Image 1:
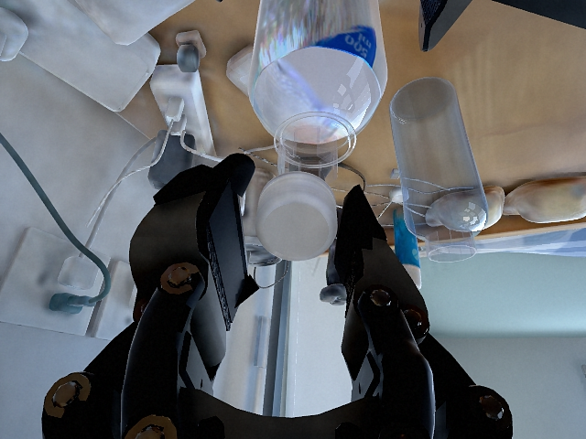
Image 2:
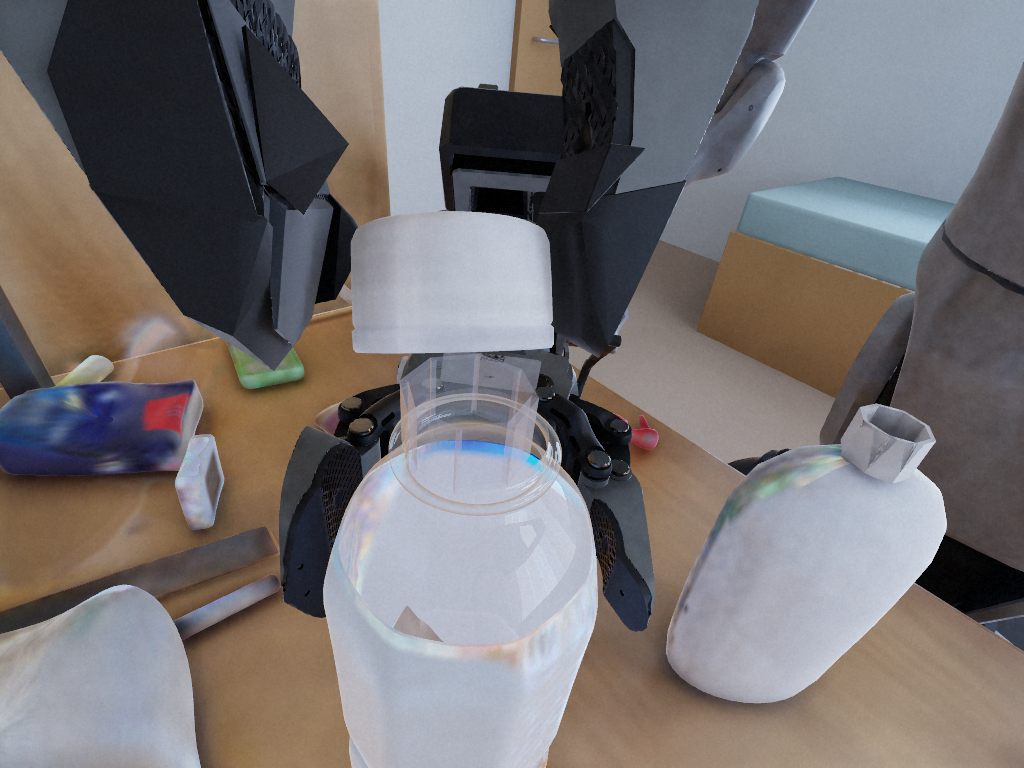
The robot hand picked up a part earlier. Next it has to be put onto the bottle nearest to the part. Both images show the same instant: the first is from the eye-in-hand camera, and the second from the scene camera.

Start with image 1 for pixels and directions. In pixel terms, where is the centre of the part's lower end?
(297, 205)
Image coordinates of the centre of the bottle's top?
(307, 172)
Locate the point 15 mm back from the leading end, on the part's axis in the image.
(296, 227)
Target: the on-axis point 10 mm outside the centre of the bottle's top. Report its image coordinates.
(307, 194)
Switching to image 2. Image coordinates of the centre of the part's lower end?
(455, 349)
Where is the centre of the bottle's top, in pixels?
(469, 389)
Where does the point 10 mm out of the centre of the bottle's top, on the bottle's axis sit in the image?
(472, 339)
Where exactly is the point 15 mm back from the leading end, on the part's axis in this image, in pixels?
(452, 248)
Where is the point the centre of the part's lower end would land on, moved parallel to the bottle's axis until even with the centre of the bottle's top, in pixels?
(453, 409)
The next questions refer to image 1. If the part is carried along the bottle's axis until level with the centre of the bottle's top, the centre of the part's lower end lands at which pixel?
(298, 180)
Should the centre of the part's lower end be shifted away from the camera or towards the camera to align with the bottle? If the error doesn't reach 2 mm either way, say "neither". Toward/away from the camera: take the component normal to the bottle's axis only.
Towards
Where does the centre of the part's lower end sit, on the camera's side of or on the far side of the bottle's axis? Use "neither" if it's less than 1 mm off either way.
Far side
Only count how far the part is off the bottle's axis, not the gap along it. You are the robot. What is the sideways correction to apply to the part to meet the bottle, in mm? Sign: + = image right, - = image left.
+4 mm
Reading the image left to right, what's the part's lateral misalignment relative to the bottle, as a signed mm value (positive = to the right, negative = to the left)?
-4 mm
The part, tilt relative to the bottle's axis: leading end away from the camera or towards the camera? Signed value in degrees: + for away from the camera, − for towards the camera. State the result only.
29
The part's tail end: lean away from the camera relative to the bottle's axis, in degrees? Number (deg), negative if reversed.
-29
